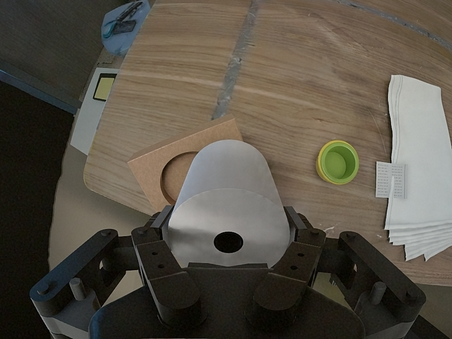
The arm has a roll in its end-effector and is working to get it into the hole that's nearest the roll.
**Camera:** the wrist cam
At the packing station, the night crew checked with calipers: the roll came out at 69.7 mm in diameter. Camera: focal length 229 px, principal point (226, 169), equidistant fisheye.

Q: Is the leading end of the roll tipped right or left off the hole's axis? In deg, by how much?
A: Right, 7 degrees

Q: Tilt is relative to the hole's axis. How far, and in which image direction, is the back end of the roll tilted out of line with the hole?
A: 7° to the left

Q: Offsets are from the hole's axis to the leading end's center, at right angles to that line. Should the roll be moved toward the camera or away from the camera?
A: away from the camera

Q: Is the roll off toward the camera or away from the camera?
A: toward the camera
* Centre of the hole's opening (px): (194, 184)
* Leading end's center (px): (229, 178)
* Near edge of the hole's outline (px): (191, 151)
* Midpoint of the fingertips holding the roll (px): (228, 219)
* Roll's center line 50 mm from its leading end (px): (229, 211)
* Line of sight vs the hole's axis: 28 degrees
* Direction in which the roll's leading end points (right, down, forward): [0.02, -0.41, 0.91]
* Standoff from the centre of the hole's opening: 28.0 mm
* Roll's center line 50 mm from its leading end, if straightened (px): (237, 211)
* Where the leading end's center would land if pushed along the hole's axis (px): (226, 165)
